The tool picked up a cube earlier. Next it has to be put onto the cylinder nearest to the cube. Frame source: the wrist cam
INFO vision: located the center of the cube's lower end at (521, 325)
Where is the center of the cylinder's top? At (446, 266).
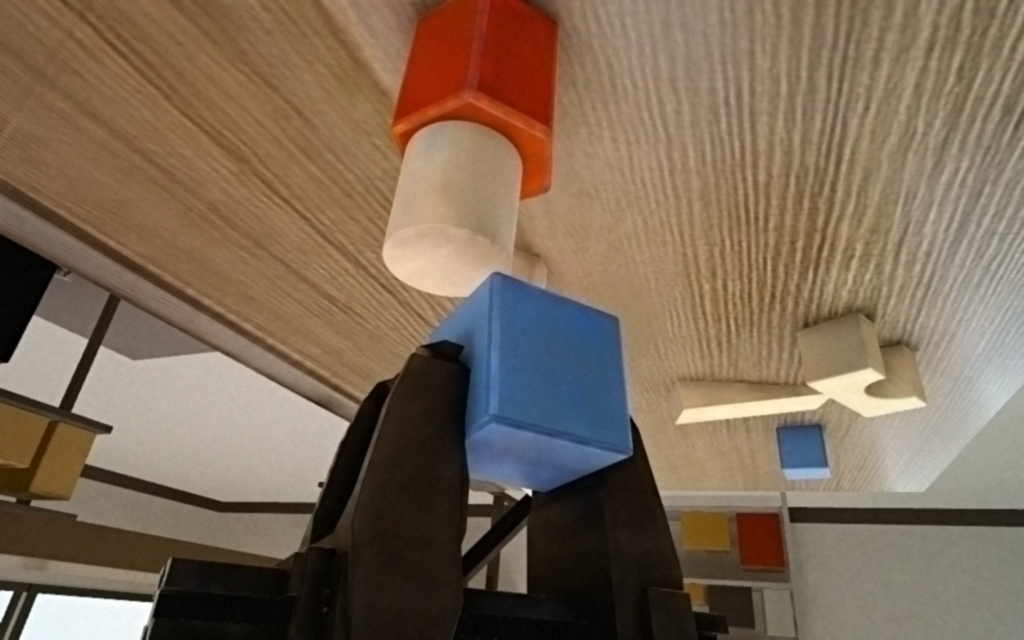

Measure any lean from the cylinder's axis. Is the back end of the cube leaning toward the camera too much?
Yes
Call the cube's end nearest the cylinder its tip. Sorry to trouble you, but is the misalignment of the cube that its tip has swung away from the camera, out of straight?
Yes
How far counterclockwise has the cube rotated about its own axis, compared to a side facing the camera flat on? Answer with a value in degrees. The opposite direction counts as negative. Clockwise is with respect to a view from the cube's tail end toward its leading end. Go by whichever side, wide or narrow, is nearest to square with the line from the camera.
-32.7
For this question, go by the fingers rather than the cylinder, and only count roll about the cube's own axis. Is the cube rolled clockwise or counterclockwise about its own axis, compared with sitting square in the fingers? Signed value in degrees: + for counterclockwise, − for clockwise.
1.2
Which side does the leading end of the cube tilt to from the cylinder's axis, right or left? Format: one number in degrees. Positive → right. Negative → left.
-3.5
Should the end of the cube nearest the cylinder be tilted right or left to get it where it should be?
right
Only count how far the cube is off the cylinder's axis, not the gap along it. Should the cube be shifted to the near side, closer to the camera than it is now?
No
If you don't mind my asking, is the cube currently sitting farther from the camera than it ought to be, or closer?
closer
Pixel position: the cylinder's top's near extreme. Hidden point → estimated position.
(447, 227)
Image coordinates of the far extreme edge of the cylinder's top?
(446, 297)
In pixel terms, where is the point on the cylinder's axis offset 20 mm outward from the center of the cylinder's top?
(434, 347)
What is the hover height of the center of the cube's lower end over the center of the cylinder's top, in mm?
15.3 mm
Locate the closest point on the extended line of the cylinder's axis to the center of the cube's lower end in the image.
(437, 327)
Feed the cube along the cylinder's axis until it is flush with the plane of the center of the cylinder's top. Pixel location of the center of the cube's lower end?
(526, 262)
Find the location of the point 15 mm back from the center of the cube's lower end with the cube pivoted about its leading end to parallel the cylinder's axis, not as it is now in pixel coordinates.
(516, 394)
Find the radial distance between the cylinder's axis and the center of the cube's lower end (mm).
18.1 mm
